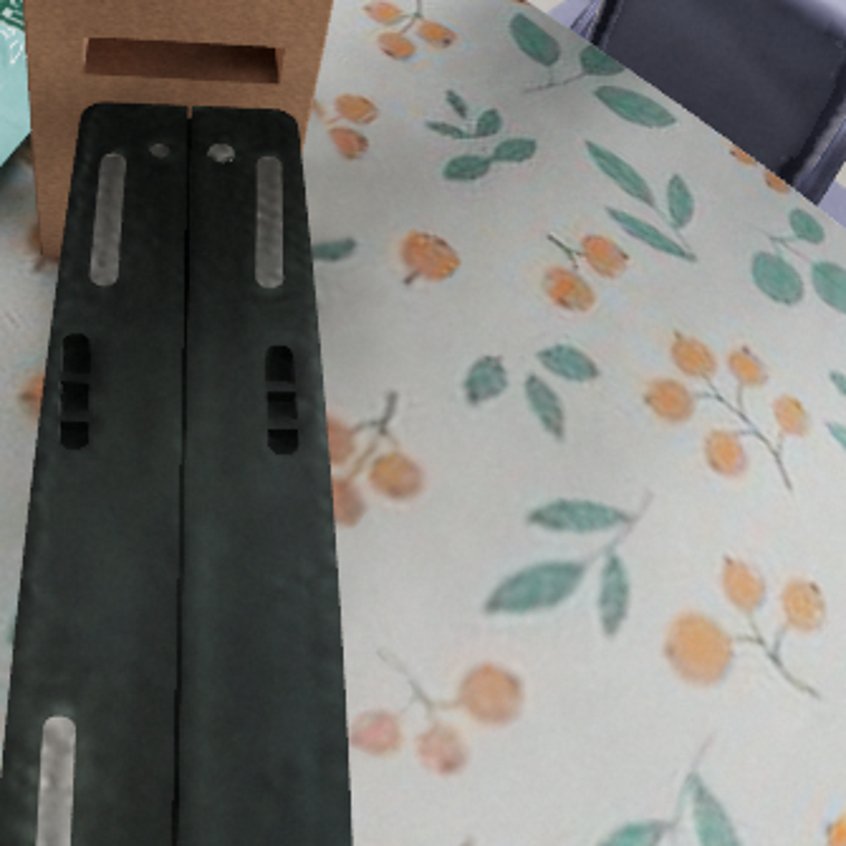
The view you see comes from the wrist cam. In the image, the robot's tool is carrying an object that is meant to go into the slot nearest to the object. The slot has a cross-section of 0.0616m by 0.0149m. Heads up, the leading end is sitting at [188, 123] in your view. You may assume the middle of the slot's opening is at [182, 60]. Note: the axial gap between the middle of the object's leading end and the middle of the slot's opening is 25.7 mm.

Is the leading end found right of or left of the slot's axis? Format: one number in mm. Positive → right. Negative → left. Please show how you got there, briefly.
Leading end at [188, 123], slot at [182, 60]
Gap along the axis ≈ 25.7 mm
Pushed straight in, it lands at [189, 65]
Its miss has a component of 6.3 px right
Scale that way ≈ 3.25 px/mm
Offset = 6.3 / 3.25 = 1.9 mm
Answer: 1.9
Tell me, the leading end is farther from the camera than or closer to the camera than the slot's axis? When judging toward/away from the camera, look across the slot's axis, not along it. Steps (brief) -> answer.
Leading end at [188, 123], slot at [182, 60]
Gap along the axis ≈ 25.7 mm
Pushed straight in, it lands at [189, 65]
Its miss has a component of 5.0 px farther from the camera
Scale that way ≈ 2.51 px/mm
Offset = 5.0 / 2.51 = 2.0 mm
Answer: farther
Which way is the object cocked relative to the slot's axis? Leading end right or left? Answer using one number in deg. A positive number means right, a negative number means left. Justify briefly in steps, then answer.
Leading end at [188, 123]
50 mm back along its center line: [186, 259]
If it were straight, that would be at [187, 260]
The difference has a component of 1.6 px left
At about 4.01 px/mm, that's 1.6 / 4.01 = 0.4 mm
Its back end leans asin(0.4 / 50) = 0° that way
Answer: 0
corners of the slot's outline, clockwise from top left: [82, 36], [285, 47], [279, 84], [82, 74]
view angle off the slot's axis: 39°
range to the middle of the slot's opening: 28.2 cm
